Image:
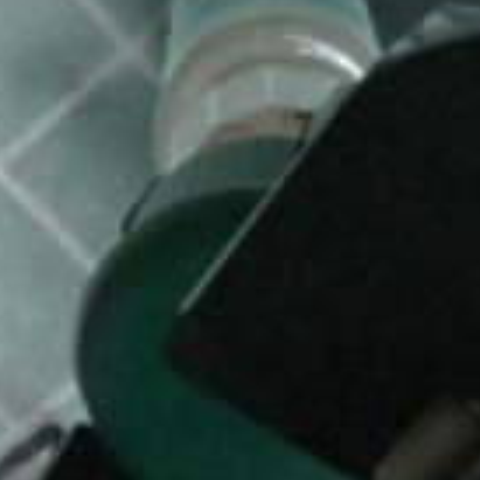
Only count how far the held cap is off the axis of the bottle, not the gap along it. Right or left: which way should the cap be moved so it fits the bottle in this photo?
right
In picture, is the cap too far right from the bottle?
No
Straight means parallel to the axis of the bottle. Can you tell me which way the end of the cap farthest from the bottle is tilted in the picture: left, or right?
Left
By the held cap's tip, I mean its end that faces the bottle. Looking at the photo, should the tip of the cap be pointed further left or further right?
It should be pointed further left.
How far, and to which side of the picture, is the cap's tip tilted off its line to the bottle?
4° to the right
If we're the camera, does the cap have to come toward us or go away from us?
away from us
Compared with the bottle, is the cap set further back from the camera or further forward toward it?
Further forward
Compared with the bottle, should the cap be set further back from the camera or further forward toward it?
Further back
